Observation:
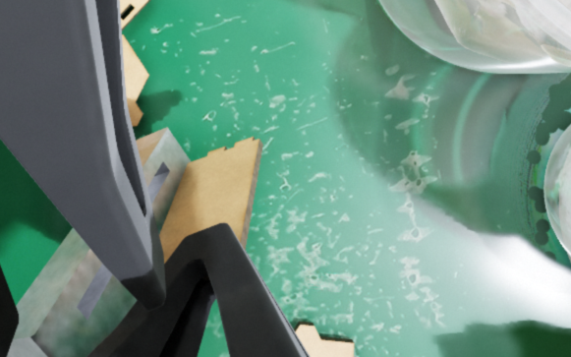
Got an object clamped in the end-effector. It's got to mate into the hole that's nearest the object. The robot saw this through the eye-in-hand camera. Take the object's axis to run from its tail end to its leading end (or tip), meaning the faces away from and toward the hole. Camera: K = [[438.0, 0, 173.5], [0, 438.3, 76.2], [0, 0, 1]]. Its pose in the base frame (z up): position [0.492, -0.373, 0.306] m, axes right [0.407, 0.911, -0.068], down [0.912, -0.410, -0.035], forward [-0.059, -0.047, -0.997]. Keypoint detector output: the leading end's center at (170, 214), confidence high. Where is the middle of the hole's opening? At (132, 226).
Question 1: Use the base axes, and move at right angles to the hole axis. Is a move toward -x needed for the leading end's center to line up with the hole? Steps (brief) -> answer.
Move toward the bottom of the picture ≈ 0.2 mm, along [0.96, -0.13, 0.24]
Move away from the viewer ≈ -17.4 mm, along [0.27, 0.45, -0.85]
x: 0.2 × 0.96 + -17.4 × 0.27 = -4.5 mm
Final answer: yes

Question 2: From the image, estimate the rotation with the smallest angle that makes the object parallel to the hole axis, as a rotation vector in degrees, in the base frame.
[4, 0, 1]

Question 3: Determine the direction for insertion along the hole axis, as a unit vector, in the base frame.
[0.00, -0.88, -0.47]

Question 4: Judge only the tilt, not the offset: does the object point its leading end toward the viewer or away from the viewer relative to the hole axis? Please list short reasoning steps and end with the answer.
If it were straight, the object would be seen about 53° from end-on
It's seen about 57° from end-on
Its tail end leans 57 - 53 = 4° away from the viewer, so its leading end points toward the viewer
Final answer: toward

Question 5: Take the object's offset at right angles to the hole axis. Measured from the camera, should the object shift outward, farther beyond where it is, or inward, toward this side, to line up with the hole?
Inward

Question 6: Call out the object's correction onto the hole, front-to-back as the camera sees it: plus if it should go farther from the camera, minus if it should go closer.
-17.4 mm

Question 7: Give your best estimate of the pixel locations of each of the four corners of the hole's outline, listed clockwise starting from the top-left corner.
(163, 161), (170, 171), (87, 320), (76, 307)

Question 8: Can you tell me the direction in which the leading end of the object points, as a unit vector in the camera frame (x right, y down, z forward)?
[-0.81, 0.37, 0.45]

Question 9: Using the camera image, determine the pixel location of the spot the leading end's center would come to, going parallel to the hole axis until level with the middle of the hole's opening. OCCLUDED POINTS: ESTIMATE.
(165, 216)

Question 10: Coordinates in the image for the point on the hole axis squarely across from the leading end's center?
(137, 224)
